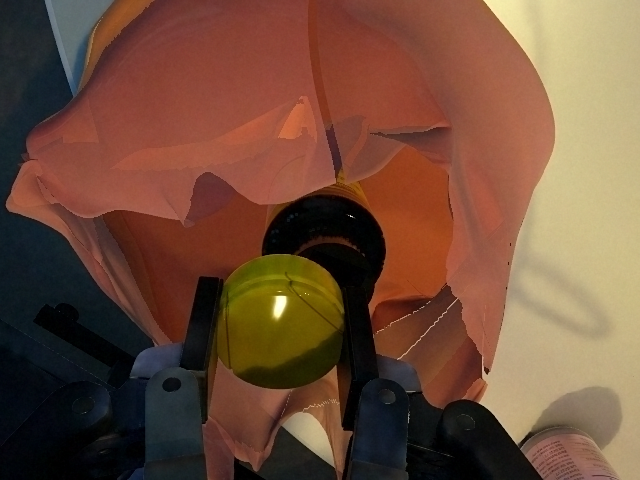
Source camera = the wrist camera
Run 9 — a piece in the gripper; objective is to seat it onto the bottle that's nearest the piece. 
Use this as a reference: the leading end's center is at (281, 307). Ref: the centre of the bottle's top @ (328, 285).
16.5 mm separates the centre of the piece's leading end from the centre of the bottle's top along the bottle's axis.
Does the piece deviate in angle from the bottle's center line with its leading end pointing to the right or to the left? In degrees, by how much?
1 deg right

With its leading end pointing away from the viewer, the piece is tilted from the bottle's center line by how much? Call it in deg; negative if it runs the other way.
-7

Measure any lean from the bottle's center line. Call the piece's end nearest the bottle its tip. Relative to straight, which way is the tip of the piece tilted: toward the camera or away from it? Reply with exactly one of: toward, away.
toward

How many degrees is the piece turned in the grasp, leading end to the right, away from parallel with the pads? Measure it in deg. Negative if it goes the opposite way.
+1

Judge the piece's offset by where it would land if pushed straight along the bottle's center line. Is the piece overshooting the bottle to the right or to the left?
left

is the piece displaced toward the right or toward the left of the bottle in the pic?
toward the left

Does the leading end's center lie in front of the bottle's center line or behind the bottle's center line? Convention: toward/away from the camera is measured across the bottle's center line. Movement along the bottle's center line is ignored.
in front
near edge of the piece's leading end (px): (276, 253)
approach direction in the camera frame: [-0.05, -0.37, 0.93]
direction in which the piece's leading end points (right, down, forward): [-0.04, -0.48, 0.88]
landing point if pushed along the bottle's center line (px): (282, 284)
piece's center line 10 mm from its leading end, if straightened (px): (281, 323)
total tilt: 7 deg
